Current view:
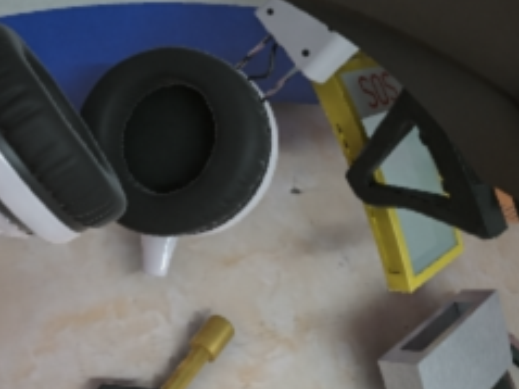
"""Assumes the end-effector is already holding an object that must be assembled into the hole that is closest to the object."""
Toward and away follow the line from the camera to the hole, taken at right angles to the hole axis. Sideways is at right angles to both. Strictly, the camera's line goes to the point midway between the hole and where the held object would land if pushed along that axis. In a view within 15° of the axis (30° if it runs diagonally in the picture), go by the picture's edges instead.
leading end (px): [429, 269]
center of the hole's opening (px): [440, 324]
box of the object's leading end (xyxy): [388, 250, 464, 293]
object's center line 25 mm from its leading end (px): [418, 227]
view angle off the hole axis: 69.9 degrees
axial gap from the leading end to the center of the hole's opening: 33.0 mm
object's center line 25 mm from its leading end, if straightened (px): [414, 227]
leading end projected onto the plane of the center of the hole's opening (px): [445, 323]
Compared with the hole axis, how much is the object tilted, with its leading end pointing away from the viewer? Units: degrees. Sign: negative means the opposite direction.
3.5
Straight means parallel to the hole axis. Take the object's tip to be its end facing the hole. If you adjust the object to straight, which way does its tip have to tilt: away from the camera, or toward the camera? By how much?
Toward the camera, 3.5 degrees
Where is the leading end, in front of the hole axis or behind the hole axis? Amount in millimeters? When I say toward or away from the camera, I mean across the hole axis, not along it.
Unclear from this view: probably between 6.0 mm in front and 10.0 mm behind. A closer look or another angle would help.
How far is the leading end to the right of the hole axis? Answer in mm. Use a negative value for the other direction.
3.5
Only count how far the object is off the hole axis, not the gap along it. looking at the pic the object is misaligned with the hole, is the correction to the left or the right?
to the left
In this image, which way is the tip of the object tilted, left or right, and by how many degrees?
Left, 5.3 degrees
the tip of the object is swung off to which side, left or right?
left
